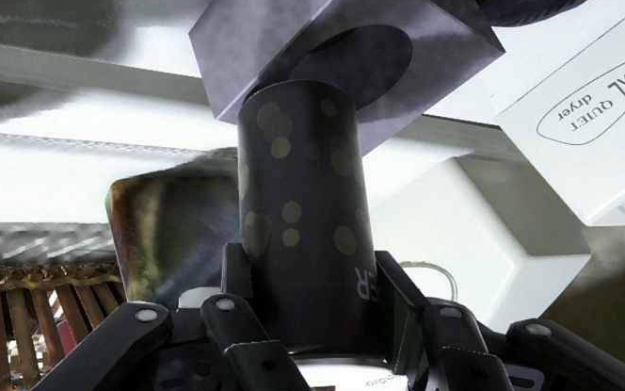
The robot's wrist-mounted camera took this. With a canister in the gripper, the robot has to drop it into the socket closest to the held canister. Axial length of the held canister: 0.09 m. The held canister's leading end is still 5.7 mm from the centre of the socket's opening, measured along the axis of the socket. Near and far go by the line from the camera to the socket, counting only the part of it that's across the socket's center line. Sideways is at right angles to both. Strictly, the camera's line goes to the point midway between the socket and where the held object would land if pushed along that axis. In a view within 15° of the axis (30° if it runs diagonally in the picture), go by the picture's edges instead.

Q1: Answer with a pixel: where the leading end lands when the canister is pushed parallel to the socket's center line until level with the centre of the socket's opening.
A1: (289, 101)
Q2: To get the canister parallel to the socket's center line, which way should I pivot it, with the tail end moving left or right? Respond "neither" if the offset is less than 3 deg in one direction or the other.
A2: Right
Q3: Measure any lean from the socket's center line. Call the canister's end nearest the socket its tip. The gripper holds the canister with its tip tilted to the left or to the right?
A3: The tip is tilted to the right.
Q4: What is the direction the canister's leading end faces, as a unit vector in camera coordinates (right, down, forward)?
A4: [-0.04, -0.93, 0.35]
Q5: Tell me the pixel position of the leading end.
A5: (294, 113)
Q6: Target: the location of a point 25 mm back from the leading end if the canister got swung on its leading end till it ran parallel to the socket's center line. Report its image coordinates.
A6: (317, 174)
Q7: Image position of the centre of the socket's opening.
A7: (347, 76)
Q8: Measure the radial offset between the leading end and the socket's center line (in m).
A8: 0.0212
